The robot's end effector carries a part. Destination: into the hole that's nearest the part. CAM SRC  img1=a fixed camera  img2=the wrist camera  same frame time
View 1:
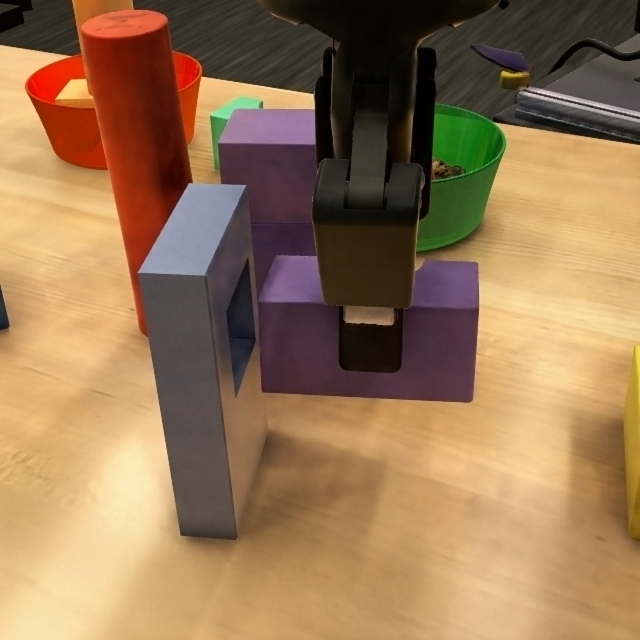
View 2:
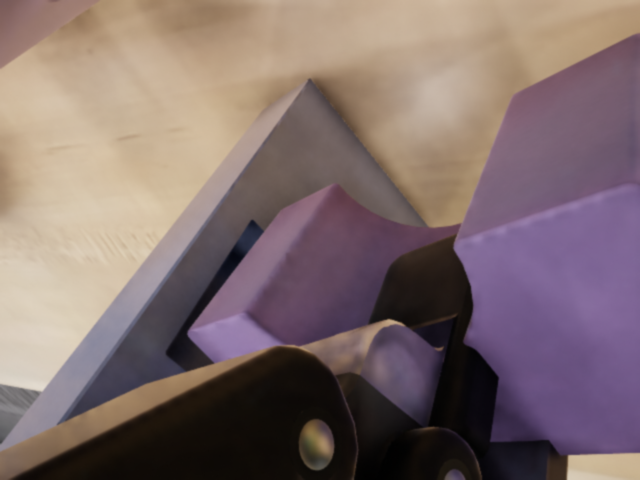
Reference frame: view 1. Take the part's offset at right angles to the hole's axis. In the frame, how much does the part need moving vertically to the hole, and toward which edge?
2.1 mm, toward the bottom edge
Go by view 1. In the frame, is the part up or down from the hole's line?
It's up from the line in the frame.
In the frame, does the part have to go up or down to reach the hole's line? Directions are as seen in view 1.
It has to go down in the frame.
